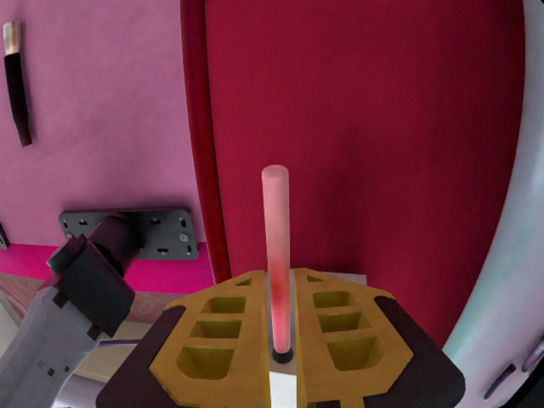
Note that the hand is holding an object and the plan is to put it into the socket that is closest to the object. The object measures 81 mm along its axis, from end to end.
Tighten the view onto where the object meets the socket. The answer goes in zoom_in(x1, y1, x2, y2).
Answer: zoom_in(240, 280, 340, 380)
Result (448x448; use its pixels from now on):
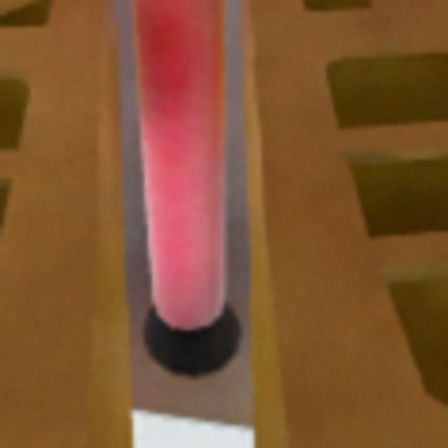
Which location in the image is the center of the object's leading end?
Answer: [189, 301]
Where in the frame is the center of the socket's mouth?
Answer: [192, 333]
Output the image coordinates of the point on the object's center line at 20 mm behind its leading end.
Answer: [184, 180]
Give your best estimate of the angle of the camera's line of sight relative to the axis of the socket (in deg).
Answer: 32
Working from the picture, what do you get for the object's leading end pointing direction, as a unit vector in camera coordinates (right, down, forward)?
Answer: [0.05, 0.88, 0.47]
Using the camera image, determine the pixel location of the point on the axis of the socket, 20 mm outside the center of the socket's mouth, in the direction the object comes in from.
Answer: [189, 213]
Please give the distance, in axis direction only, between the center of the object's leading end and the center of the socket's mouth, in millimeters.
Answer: 2.4
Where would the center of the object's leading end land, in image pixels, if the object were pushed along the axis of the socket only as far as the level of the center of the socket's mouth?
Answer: [189, 313]
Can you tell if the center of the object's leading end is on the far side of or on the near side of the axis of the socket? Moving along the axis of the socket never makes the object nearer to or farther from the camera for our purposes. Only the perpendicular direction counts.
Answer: Far side
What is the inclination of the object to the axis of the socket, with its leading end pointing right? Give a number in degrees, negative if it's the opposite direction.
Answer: 0
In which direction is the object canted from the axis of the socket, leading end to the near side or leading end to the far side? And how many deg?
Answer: 1° to the far side
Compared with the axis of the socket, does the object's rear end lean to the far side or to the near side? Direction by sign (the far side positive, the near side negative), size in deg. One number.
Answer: -1
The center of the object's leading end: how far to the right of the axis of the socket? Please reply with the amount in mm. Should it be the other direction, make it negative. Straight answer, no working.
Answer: -0.2
